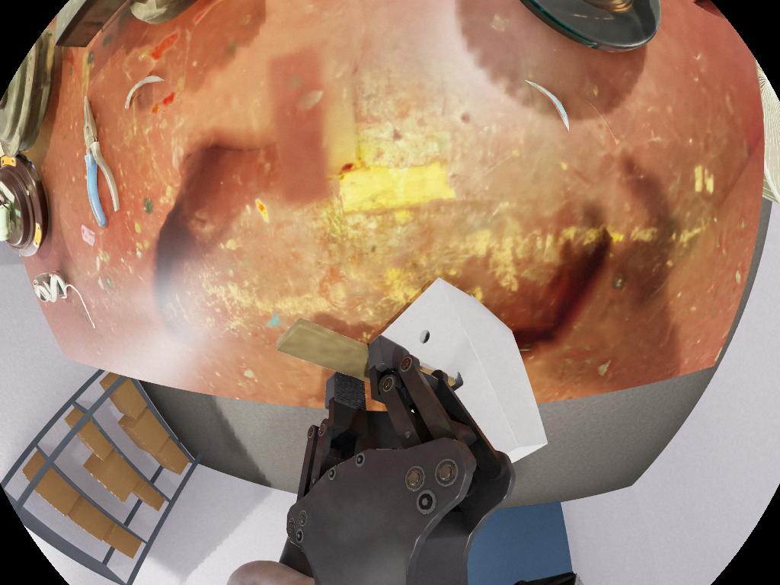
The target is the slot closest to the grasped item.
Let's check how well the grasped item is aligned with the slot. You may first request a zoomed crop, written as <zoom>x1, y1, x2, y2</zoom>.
<zoom>320, 280, 500, 460</zoom>
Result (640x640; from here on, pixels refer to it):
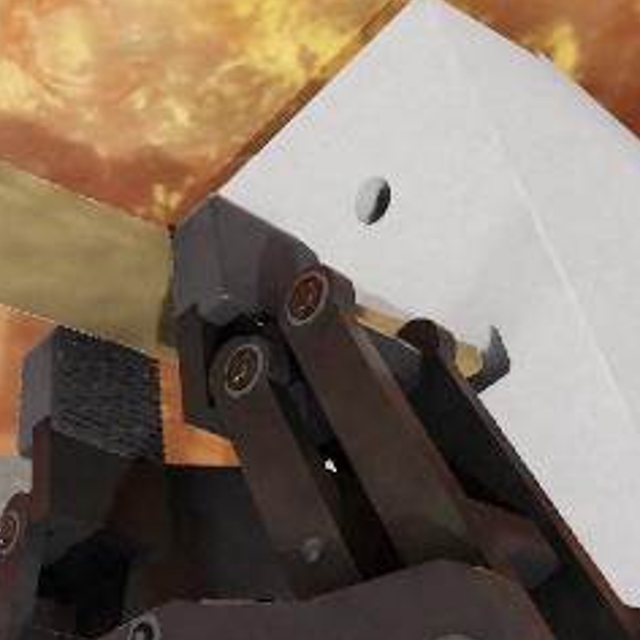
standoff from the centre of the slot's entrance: 1.4 mm
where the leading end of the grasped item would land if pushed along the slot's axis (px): [434, 386]
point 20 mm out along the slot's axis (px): [357, 371]

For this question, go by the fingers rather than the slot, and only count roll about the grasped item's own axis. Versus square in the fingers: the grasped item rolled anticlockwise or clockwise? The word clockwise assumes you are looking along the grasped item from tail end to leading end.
clockwise

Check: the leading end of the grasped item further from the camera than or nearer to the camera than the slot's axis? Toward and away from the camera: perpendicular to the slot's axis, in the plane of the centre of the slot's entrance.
further

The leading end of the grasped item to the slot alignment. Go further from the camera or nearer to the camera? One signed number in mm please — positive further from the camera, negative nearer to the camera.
-1.8

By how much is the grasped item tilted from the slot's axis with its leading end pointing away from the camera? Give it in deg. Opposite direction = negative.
0.5
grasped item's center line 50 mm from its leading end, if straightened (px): [185, 327]
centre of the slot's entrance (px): [442, 389]
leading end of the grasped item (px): [429, 384]

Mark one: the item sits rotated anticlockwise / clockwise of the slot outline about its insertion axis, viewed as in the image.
clockwise

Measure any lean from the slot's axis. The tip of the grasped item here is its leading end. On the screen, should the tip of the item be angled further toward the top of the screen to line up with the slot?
Yes
